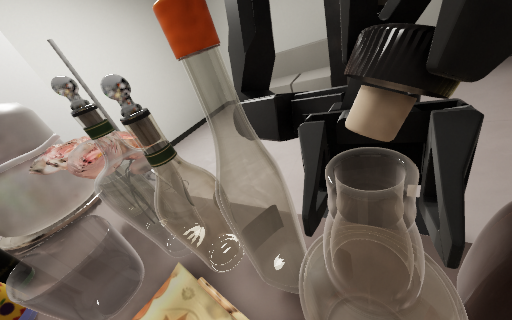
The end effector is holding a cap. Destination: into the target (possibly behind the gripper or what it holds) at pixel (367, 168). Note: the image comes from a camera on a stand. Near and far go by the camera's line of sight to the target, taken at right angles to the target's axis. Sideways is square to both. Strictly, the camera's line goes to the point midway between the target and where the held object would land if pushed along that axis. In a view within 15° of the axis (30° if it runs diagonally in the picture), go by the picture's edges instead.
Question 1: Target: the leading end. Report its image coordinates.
[366, 133]
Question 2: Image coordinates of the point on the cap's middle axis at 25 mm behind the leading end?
[409, 49]
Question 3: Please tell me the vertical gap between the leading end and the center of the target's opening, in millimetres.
15 mm
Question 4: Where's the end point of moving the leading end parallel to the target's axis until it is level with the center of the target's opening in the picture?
[367, 168]
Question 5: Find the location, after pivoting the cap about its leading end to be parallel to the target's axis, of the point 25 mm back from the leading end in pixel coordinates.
[366, 51]
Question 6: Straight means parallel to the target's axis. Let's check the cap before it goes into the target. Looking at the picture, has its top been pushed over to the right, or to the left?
Right
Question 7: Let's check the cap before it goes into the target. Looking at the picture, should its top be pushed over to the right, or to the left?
Left
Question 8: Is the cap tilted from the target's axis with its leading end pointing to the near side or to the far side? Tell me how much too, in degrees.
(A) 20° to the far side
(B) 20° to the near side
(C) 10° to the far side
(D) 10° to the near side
B
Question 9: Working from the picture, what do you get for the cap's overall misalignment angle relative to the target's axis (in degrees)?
32°
